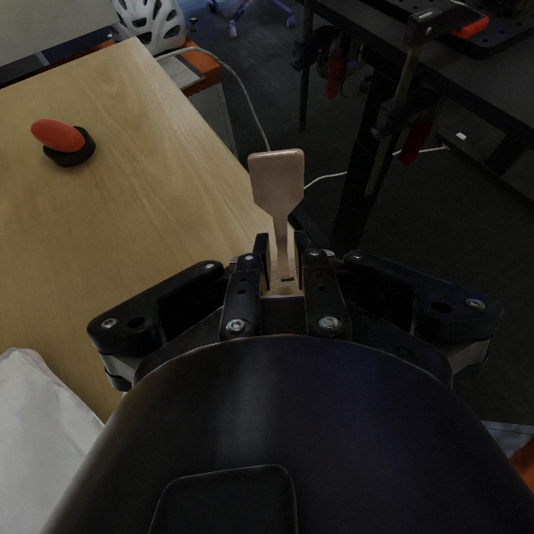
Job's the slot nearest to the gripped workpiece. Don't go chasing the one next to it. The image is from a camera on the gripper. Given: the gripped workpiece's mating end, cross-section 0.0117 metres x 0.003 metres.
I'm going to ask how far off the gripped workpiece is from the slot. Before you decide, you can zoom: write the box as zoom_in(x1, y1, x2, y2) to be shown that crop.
zoom_in(240, 230, 340, 330)
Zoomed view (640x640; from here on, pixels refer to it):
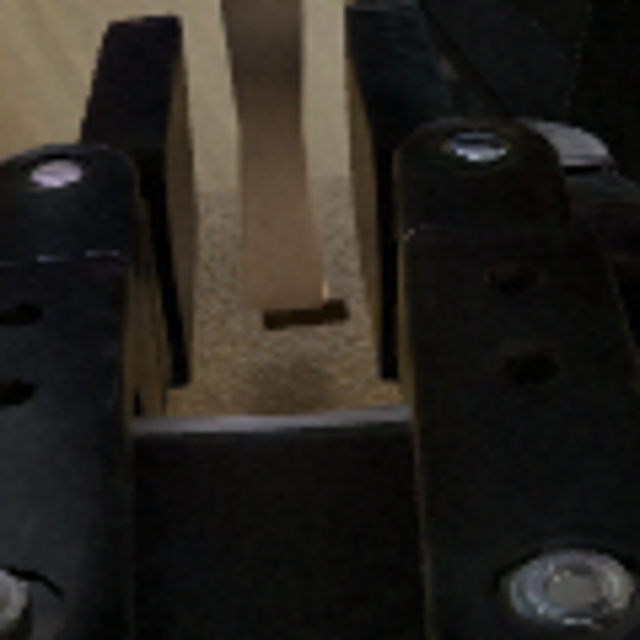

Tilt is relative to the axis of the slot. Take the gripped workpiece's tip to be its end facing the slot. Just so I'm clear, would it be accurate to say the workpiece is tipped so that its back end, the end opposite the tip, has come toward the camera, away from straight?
Yes

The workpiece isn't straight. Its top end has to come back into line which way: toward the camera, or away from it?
away
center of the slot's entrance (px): [304, 314]
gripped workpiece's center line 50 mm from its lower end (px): [273, 158]
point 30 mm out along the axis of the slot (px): [300, 222]
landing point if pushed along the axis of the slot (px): [285, 327]

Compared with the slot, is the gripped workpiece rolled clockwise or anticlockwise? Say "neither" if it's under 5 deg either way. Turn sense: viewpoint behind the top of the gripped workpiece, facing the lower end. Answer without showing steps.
neither
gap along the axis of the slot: 9.1 mm

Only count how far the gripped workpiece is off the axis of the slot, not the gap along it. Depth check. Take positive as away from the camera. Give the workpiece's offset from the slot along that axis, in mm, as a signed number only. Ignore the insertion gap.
-1.8

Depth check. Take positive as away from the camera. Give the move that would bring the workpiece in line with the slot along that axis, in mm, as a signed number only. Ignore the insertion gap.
+1.8
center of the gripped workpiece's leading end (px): [283, 301]
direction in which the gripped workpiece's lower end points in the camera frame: [0.08, 0.36, 0.93]
